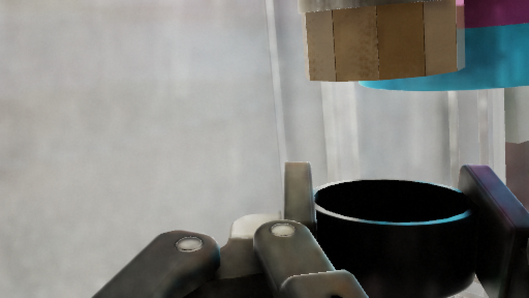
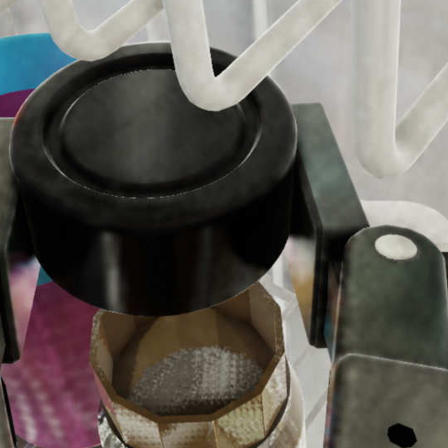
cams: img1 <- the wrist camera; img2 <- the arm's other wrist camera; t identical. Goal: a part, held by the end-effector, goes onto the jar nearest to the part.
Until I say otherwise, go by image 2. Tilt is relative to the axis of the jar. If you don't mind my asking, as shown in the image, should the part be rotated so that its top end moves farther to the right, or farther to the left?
Its top end should move 4° farther to the left.

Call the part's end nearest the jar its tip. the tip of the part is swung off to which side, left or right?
left

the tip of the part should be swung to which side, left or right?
right

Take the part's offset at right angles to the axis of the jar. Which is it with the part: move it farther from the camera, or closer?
Move it closer to the camera, 1.8 mm.

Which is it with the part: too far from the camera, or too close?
Too far from the camera, 1.8 mm.
